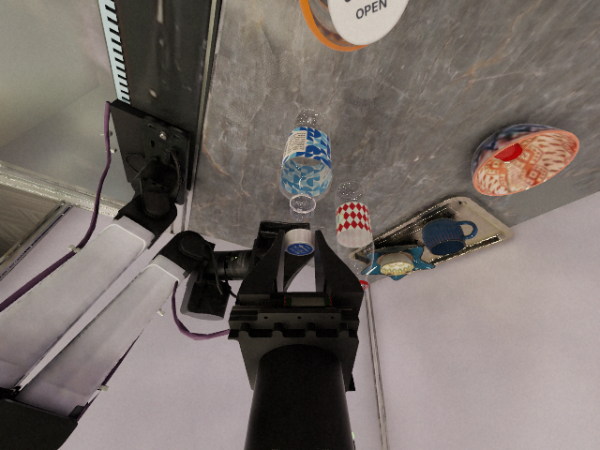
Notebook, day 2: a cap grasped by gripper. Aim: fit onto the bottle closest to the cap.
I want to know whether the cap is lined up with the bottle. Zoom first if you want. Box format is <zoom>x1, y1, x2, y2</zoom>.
<zoom>240, 180, 340, 280</zoom>
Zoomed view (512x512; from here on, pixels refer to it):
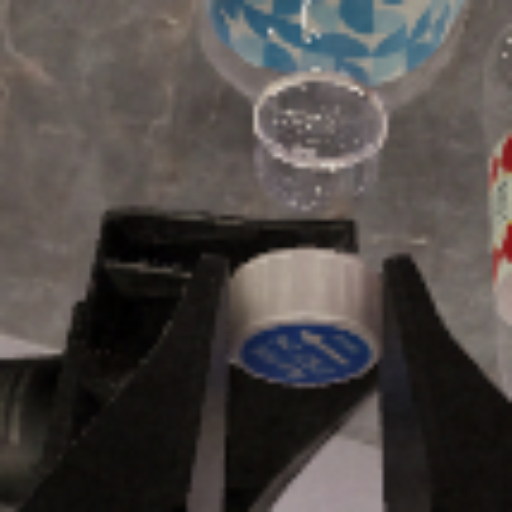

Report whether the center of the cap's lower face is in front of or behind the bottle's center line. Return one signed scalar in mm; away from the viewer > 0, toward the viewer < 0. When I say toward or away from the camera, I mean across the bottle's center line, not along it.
-0.1
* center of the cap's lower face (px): (306, 288)
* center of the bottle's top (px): (315, 178)
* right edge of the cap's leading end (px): (382, 290)
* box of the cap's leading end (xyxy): [229, 247, 382, 324]
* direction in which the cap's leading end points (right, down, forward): [0.00, -0.83, 0.55]
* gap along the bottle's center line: 28.3 mm
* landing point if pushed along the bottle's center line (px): (315, 178)
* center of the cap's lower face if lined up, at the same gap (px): (305, 288)
